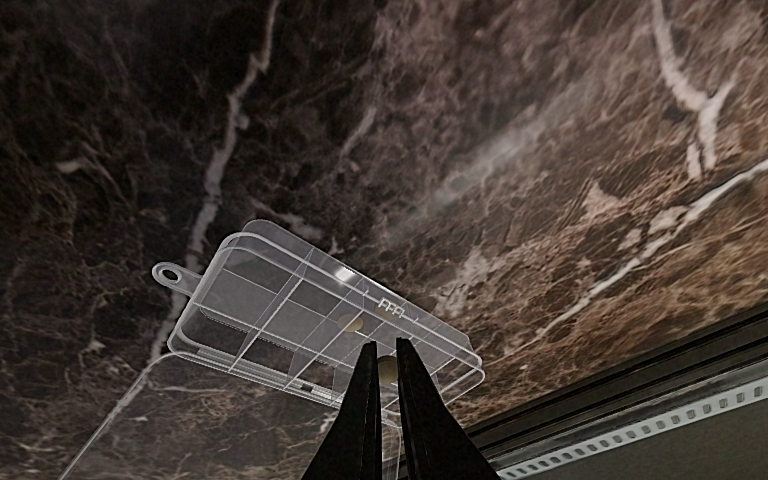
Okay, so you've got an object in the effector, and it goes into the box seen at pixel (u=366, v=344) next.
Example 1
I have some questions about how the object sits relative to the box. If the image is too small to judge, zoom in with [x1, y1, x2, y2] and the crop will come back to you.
[260, 250, 490, 480]
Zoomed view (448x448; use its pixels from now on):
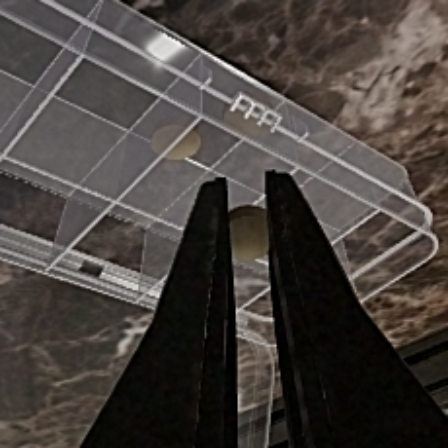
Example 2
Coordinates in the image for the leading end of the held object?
x=247, y=221
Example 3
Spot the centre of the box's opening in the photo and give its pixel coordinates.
x=206, y=184
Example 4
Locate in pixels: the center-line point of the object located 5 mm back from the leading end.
x=248, y=241
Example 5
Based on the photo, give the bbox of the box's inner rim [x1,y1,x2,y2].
[117, 118, 297, 239]
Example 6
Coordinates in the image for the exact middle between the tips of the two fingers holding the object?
x=245, y=199
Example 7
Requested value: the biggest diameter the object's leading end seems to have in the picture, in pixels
55 px
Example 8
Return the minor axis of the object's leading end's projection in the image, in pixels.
44 px
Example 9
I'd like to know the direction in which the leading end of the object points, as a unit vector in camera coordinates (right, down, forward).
[-0.04, -0.30, 0.95]
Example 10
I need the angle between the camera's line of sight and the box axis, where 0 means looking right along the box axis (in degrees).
53 degrees
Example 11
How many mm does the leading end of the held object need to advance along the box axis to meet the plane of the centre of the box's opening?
2.4 mm
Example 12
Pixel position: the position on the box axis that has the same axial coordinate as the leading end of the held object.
x=206, y=194
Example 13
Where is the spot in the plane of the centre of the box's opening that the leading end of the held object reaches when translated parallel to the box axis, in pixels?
x=246, y=211
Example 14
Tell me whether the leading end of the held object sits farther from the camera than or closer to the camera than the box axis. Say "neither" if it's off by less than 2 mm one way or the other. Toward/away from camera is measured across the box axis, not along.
Farther
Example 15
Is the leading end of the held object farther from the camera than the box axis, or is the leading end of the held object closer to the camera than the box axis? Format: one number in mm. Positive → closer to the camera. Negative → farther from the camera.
-9.9
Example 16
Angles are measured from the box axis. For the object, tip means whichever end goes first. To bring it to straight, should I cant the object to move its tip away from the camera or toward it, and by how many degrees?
Tip toward the camera, 12°
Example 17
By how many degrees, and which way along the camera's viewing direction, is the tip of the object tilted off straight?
12° away from the camera
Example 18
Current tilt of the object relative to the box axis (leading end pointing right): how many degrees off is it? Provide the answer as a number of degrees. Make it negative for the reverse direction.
1
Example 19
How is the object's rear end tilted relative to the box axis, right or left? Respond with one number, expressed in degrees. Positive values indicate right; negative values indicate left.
-1
